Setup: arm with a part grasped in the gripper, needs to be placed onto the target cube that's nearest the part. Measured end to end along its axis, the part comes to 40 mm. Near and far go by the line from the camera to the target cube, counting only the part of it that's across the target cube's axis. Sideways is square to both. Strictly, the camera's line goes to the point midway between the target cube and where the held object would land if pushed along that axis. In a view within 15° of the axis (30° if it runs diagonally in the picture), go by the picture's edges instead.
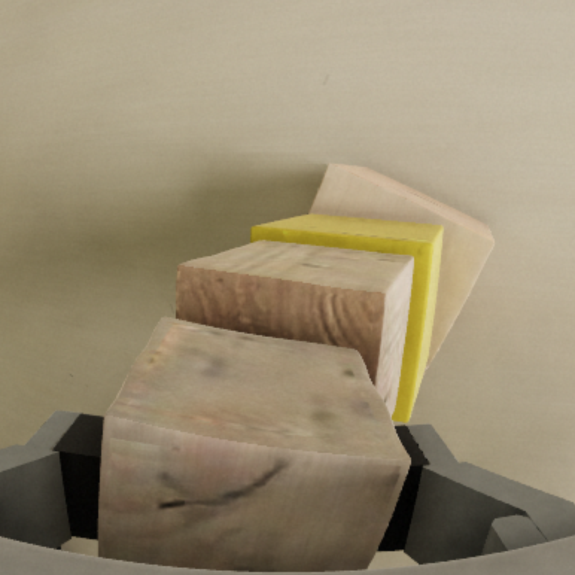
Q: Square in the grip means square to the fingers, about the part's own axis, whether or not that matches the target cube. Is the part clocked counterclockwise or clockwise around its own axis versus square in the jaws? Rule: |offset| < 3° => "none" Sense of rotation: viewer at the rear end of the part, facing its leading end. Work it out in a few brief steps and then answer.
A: Across its leading end, its midline runs from [150, 401] to [335, 431]
Square in the fingers, that would run from [150, 413] to [338, 420]
So it's rolled about 8° clockwise
=> clockwise

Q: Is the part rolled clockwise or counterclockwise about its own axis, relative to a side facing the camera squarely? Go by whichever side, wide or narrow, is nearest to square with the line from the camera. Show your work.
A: Across its leading end, its midline runs from [150, 401] to [335, 431]
Square to the camera, that would run from [150, 411] to [338, 421]
So it's rolled about 7° clockwise
=> clockwise

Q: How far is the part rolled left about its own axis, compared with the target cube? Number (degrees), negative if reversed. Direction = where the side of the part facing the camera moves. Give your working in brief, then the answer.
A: Across its leading end, its midline runs from [150, 401] to [335, 431]
Matched to the target cube, that would run from [150, 412] to [338, 420]
So it's rolled about 8° right
=> -8

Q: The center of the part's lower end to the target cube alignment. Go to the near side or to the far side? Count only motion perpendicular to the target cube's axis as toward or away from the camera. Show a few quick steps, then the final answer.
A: Leading end at [244, 419], target cube at [266, 383]
Gap along the axis ≈ 11.8 mm
Pushed straight on, it lands at [266, 397]
Its miss has a component of 10.1 px to the far side
Scale that way ≈ 3.64 px/mm
Offset = 10.1 / 3.64 = 2.8 mm
=> near side

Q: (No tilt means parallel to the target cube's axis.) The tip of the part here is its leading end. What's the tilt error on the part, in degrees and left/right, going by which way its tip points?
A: 20° left
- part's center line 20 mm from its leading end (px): [240, 474]
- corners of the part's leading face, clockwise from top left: [161, 314], [358, 347], [314, 501], [142, 474]
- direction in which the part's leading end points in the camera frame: [0.03, -0.13, 0.99]
